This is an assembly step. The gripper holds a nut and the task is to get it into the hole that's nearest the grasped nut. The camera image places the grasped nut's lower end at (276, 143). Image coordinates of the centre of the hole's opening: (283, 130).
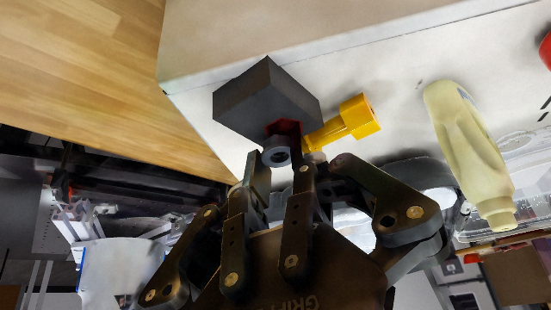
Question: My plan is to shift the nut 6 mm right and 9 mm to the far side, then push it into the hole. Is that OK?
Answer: Not yet. That move goes the wrong way. Swing the nut's rear end 4° left and 5° to the far side, pivoting on its leading end. Shift the nut 6 mm right and 9 mm to the near side. Then push it straight in.

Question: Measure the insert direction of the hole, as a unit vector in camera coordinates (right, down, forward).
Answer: [-0.10, -0.86, 0.49]

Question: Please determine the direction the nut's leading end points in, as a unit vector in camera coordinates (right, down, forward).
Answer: [-0.16, -0.80, 0.57]

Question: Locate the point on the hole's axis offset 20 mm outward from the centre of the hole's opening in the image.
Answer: (287, 156)

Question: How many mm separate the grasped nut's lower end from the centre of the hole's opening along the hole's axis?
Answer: 4 mm

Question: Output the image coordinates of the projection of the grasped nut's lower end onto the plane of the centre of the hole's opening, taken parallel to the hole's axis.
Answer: (276, 138)
